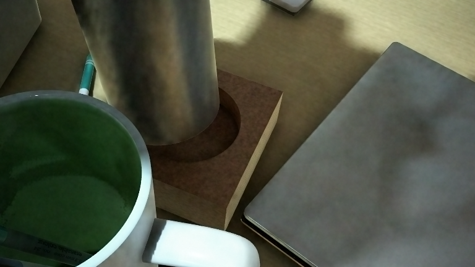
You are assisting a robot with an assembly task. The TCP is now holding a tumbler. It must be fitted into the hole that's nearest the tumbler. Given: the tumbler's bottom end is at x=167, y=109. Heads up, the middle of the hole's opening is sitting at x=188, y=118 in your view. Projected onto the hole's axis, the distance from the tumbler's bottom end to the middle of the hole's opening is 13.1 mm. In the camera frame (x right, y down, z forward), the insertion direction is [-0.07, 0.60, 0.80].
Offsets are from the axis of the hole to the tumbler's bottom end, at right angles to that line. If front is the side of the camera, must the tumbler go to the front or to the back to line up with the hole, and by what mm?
To the back, 2 mm.

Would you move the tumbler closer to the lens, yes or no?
No

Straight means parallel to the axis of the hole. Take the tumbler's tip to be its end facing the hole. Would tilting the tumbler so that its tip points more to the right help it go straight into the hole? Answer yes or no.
no

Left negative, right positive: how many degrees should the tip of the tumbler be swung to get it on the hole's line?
-7°

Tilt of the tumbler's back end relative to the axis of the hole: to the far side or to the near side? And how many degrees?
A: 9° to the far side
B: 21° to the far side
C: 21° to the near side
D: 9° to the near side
A

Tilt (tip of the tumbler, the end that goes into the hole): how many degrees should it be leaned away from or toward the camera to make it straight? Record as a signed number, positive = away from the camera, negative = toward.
9°

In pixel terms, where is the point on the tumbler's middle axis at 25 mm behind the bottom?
x=161, y=80

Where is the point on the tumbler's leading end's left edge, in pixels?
x=114, y=115

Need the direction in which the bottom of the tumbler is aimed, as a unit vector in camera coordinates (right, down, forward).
[0.07, 0.71, 0.70]

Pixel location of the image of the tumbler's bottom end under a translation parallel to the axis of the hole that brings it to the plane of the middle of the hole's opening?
x=168, y=120
